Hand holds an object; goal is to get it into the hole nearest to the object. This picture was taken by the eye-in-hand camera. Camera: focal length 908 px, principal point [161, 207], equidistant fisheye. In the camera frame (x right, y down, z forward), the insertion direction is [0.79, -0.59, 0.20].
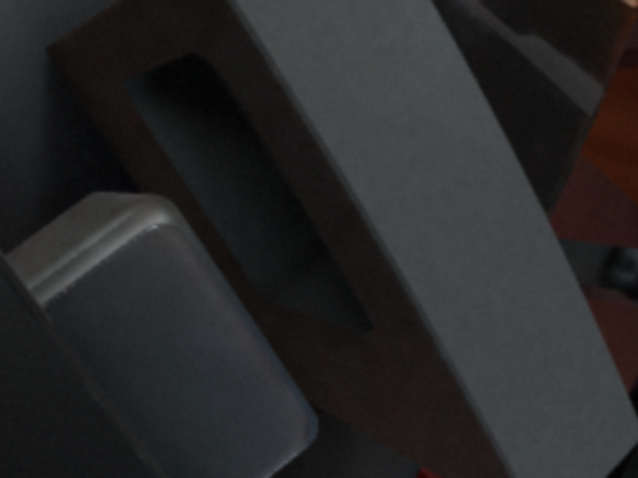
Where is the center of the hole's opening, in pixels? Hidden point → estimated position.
[238, 197]
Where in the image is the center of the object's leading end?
[208, 300]
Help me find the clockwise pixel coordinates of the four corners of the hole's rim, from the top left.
[115, 78], [204, 50], [389, 346], [260, 297]
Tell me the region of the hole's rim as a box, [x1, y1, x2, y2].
[115, 50, 389, 346]
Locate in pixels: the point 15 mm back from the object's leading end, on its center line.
[146, 348]
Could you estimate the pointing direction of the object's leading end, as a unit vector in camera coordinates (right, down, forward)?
[0.78, -0.59, 0.21]
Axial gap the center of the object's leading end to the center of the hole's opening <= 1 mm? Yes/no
No
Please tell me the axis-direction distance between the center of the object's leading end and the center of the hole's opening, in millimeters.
13.9
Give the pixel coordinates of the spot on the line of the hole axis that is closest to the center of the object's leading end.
[178, 243]
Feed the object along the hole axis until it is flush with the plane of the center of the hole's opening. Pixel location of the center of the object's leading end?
[264, 256]
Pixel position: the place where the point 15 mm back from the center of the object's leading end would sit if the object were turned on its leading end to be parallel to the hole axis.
[146, 348]
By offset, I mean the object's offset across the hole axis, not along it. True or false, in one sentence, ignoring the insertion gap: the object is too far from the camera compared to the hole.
True, it is too far from the camera.
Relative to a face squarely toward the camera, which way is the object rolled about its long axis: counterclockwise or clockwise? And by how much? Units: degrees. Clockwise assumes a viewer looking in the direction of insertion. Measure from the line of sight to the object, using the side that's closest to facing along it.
19 degrees clockwise
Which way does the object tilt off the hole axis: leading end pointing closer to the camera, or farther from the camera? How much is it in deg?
0 degrees
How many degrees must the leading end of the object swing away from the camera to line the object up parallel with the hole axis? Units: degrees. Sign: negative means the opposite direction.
0
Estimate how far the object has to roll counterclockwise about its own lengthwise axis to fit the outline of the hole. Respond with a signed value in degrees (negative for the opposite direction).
-1
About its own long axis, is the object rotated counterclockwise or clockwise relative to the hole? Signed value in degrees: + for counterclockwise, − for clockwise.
1
